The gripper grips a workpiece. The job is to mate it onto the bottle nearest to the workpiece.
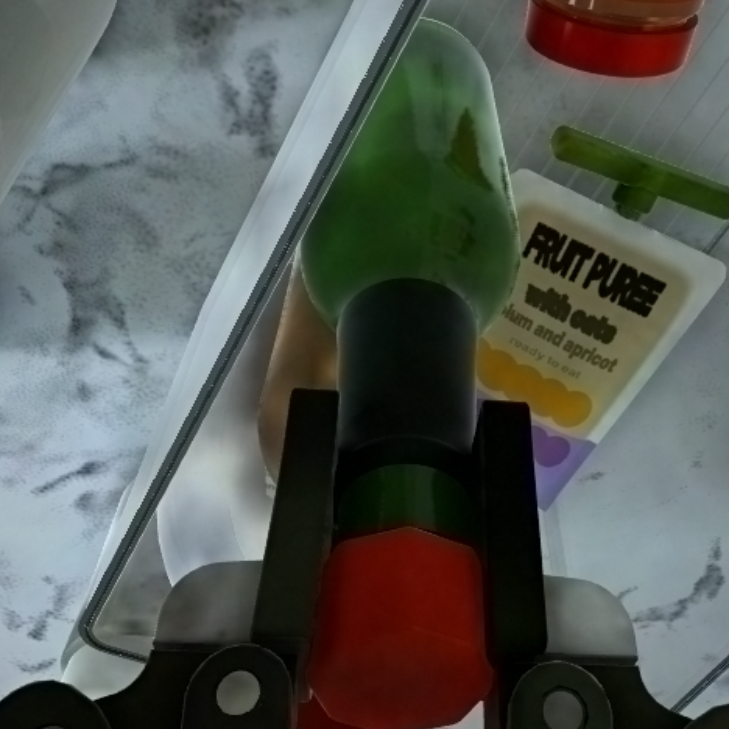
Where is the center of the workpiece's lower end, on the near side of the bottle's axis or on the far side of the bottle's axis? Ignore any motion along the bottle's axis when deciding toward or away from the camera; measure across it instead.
Near side
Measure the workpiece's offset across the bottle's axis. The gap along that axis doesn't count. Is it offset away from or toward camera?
Toward
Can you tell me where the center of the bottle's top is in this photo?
(404, 576)
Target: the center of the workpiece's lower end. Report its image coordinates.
(401, 586)
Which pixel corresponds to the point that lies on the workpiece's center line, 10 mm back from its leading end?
(400, 652)
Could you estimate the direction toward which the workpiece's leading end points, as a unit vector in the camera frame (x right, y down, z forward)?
[-0.03, -0.54, 0.84]
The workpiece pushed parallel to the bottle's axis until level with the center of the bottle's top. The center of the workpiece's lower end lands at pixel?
(402, 568)
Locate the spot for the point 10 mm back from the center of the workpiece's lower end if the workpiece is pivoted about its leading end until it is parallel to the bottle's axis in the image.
(400, 651)
